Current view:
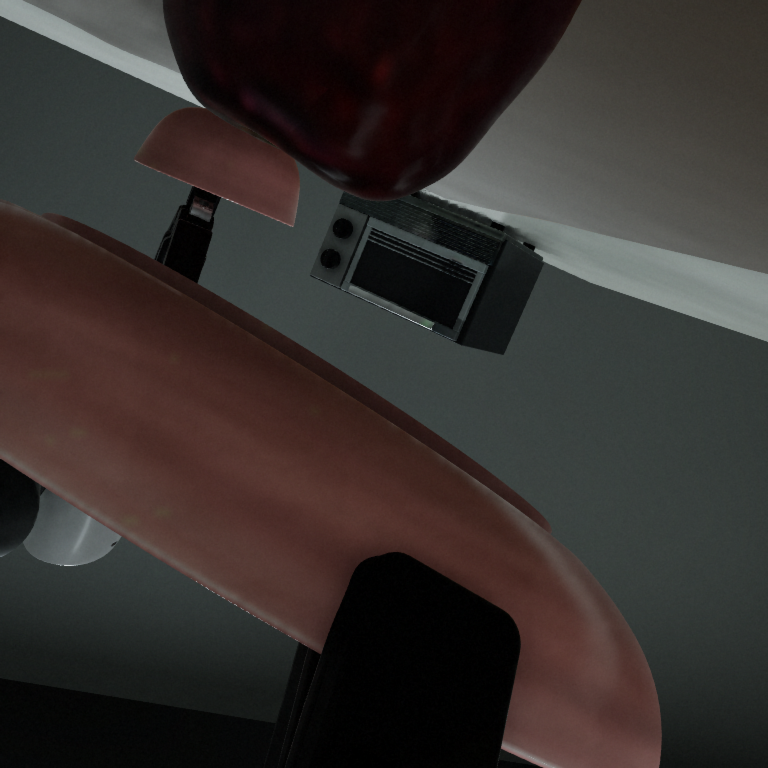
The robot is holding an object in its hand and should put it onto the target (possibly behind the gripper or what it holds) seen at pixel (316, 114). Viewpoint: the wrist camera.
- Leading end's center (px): (300, 381)
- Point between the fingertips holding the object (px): (413, 598)
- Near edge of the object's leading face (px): (343, 370)
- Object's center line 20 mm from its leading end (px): (250, 460)
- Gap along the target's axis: 50.8 mm
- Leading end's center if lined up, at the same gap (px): (217, 364)
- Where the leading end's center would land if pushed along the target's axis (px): (392, 157)

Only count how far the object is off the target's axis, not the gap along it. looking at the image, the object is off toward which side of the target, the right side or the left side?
the right side

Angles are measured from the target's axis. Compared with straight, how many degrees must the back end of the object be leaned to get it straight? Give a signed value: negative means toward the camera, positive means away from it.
+14°

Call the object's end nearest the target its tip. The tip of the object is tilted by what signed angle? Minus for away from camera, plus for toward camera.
-14°

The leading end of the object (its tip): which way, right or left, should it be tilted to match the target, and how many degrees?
Left, 10°

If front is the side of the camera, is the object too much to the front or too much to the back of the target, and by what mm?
Too much to the back, 17.9 mm.

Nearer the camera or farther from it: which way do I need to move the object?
Nearer the camera.
